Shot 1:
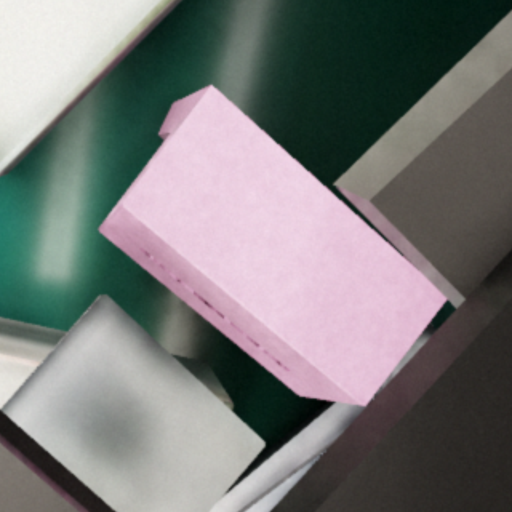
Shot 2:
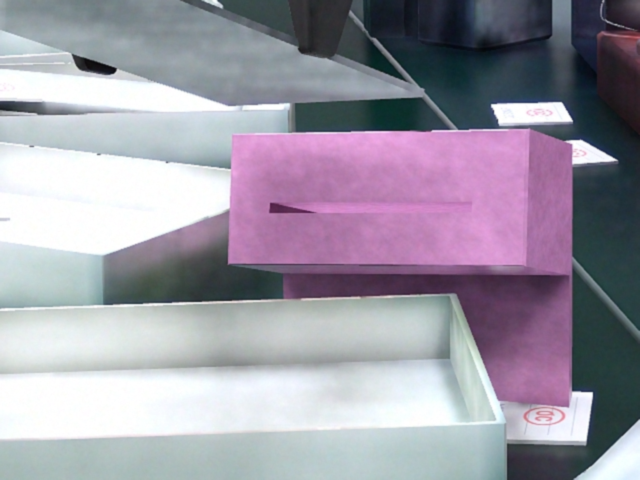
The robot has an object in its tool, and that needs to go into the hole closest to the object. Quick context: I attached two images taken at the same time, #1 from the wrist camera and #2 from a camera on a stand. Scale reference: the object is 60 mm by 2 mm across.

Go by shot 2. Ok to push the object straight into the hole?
No. Swing the object's tail end 5° toward the viewer, pivoting on its leading end. Shift the object 25.8 mm toward the bottom of the picture and 10.7 mm toward the viewer. Then push it straight in.
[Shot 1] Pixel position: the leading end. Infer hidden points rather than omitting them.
[186, 369]
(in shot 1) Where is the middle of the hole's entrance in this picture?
[215, 310]
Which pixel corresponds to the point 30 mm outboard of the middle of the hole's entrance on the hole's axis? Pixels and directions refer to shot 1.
[156, 388]
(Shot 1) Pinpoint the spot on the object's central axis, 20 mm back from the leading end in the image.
[136, 426]
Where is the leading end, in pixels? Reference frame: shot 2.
[325, 98]
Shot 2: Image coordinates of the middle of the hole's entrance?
[369, 207]
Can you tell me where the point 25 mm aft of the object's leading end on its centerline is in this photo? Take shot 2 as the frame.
[282, 82]
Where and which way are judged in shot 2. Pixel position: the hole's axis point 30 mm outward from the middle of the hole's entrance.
[326, 197]
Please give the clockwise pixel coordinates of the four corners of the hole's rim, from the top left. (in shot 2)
[269, 202], [472, 201], [471, 212], [269, 213]
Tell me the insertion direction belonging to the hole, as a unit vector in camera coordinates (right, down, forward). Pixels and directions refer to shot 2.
[0.39, 0.07, 0.92]
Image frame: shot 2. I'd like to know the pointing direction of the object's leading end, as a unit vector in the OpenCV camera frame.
[0.46, 0.12, 0.88]
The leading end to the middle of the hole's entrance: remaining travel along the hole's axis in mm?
24.3 mm
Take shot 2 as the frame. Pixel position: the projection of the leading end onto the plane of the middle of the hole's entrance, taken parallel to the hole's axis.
[359, 109]
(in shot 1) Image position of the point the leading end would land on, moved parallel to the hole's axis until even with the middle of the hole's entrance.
[242, 296]
